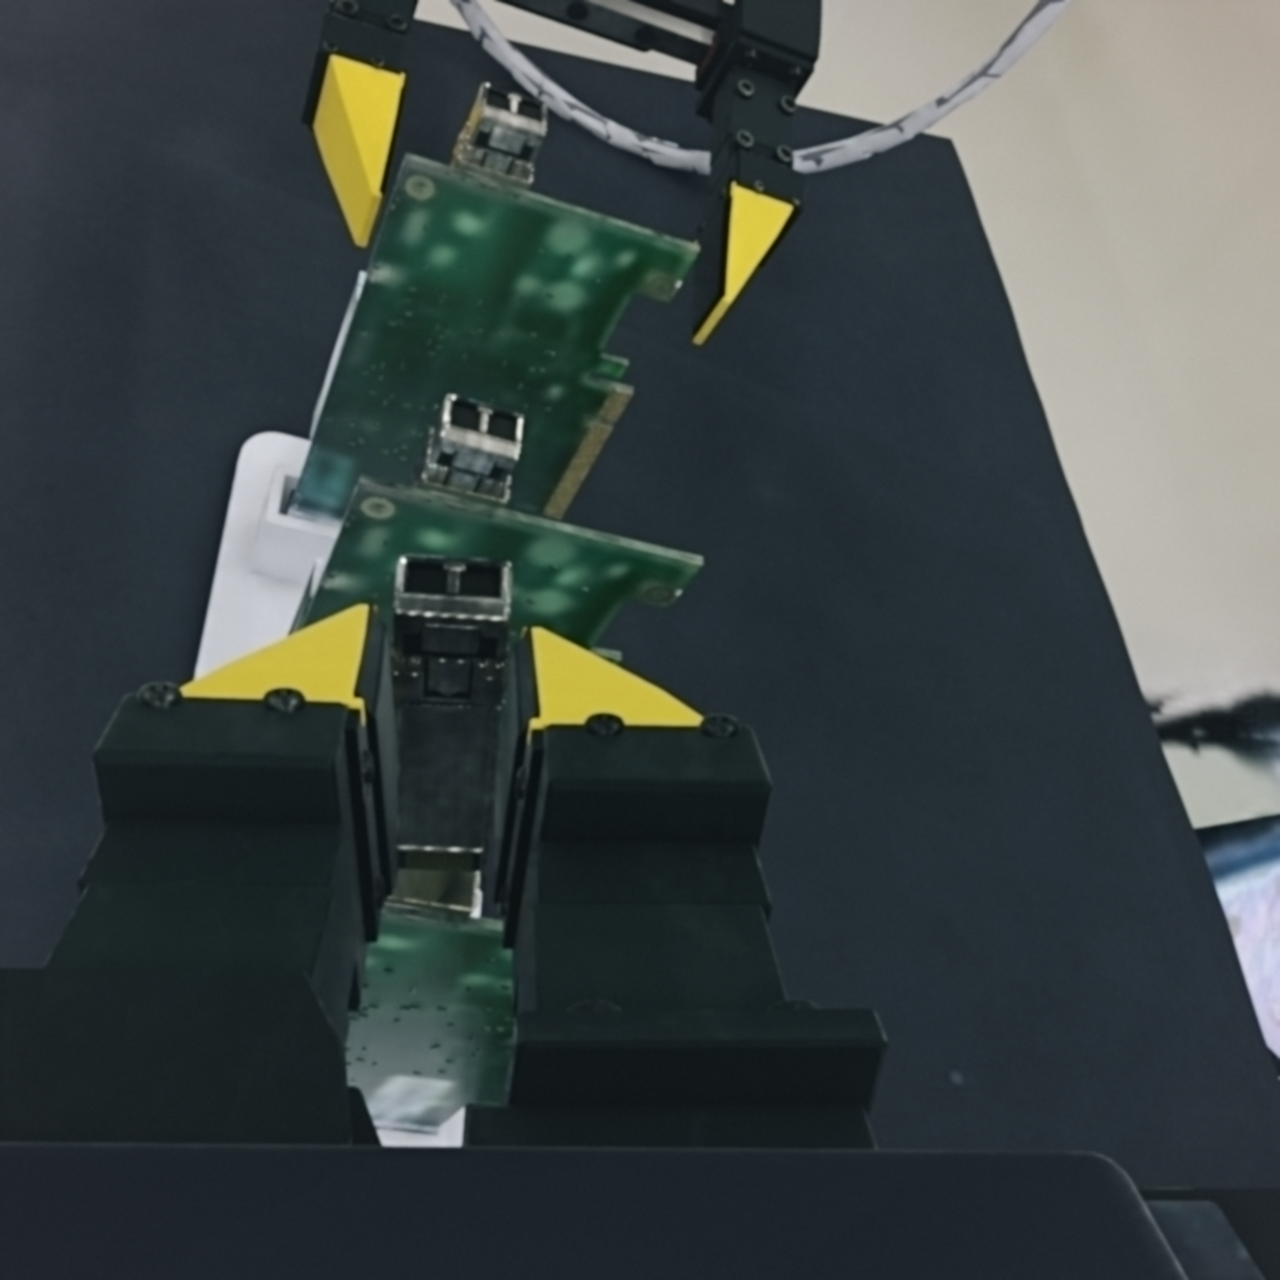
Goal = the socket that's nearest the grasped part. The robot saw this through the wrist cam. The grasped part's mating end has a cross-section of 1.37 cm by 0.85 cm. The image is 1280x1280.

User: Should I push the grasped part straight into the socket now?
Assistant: No. Tilt the grasped part's tail end 14° right and 14° down in the image, pivoting on its lower end. Move the grasped part 1.5 mm up in the image. Then slide it straight in.
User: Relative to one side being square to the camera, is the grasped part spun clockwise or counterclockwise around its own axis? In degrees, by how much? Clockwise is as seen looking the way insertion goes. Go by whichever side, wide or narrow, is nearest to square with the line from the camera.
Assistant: 0°
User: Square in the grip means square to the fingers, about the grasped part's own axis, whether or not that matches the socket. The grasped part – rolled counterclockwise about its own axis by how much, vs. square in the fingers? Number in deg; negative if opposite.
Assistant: -1
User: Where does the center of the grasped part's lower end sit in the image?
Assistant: (438, 870)
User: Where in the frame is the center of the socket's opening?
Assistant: (429, 871)
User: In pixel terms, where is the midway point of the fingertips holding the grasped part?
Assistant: (448, 675)
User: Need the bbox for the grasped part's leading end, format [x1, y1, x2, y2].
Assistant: [388, 844, 487, 896]
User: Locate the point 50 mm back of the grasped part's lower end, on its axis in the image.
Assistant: (451, 621)
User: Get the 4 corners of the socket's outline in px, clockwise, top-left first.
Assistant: (385, 833), (477, 848), (472, 909), (379, 895)
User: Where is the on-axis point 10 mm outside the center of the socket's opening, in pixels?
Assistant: (447, 845)
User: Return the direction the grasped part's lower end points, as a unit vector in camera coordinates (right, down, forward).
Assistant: [-0.12, 0.71, 0.70]
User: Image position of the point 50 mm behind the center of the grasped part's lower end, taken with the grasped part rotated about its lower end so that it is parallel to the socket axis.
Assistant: (552, 716)
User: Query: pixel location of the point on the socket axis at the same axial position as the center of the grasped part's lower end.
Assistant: (437, 860)
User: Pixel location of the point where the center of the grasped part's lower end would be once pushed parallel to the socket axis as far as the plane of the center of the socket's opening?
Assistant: (430, 881)
